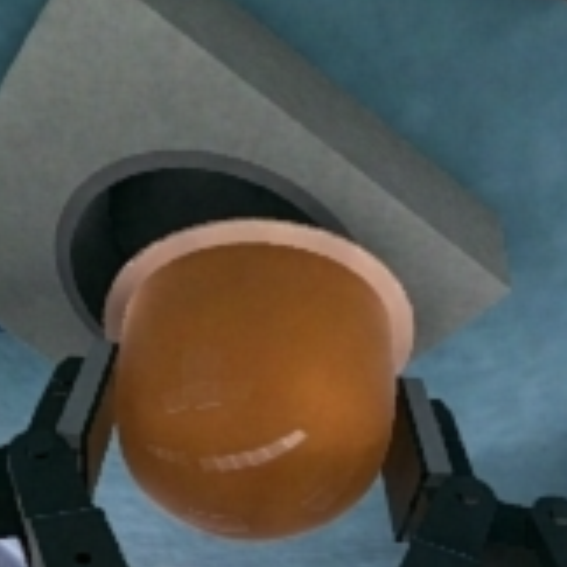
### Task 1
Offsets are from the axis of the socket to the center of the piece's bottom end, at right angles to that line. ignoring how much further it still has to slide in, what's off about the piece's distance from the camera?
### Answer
it's too close
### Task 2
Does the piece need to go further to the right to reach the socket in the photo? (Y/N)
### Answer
N
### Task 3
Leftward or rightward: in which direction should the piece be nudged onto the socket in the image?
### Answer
Leftward
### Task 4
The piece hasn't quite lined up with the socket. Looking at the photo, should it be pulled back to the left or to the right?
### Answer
It should be pulled back to the left.
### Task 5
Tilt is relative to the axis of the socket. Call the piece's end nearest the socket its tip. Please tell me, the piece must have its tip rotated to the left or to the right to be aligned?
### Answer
To the right.
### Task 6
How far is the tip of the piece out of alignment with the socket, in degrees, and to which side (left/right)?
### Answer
9 degrees, left
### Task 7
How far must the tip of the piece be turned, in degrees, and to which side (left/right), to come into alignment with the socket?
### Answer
9 degrees, right
